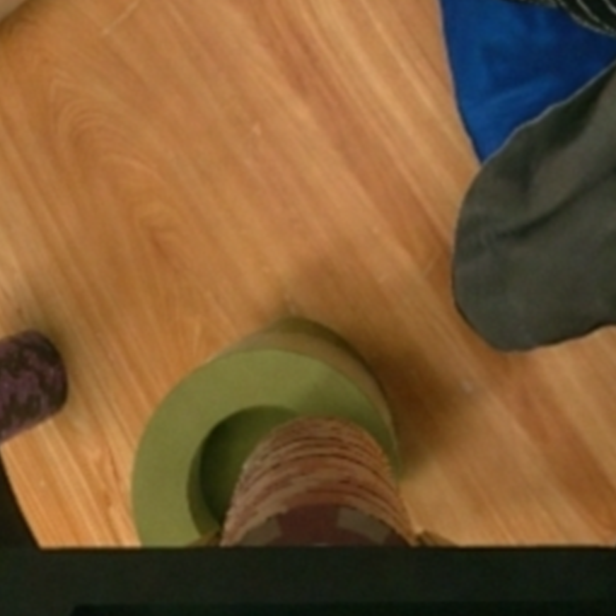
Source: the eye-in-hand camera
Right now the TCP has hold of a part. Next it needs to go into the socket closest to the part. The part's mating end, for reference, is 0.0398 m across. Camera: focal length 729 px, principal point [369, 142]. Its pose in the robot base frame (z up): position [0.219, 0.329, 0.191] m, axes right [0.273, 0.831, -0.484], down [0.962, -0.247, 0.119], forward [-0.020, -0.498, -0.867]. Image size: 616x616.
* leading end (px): [316, 497]
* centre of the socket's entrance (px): [264, 486]
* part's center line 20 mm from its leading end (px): [317, 526]
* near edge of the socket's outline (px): [289, 408]
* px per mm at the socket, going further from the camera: 4.0
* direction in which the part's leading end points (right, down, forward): [-0.08, 0.15, 0.99]
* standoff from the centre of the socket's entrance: 9.0 mm
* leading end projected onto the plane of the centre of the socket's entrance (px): [318, 485]
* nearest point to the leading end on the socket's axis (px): [259, 498]
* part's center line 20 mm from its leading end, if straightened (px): [310, 528]
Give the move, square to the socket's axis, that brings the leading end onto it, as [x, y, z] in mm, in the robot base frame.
[-3.5, -11.9, 7.0]
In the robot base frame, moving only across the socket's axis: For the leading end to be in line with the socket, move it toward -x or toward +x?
-x
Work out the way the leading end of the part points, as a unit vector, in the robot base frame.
[0.10, -0.59, -0.80]
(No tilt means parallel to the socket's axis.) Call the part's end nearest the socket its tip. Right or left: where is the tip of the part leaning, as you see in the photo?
left
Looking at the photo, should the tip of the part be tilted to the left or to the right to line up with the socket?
To the right.
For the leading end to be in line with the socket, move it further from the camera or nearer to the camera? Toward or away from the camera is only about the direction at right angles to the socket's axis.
further
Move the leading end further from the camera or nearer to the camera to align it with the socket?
further
